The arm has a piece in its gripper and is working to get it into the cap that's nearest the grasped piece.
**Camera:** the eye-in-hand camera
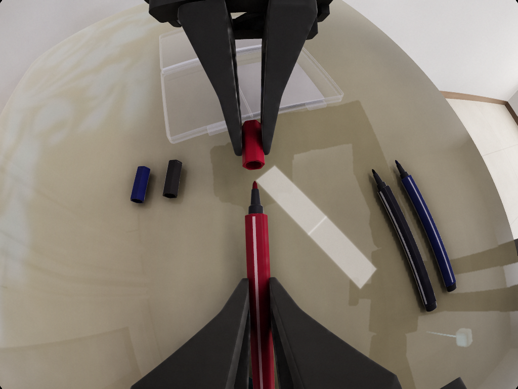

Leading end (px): [254, 180]
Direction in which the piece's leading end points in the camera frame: [-0.04, -0.96, 0.26]

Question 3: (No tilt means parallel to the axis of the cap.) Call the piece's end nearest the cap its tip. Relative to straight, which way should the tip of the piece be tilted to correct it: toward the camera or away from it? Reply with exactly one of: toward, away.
away

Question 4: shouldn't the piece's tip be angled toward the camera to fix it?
no
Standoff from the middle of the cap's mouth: 7.6 mm

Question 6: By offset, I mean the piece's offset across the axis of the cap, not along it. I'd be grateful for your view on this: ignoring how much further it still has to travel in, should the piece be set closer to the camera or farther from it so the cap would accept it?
closer

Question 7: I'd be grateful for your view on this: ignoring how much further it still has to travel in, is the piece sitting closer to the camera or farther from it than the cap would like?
farther
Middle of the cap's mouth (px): [253, 165]
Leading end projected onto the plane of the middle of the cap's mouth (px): [254, 167]
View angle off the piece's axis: 71.3°
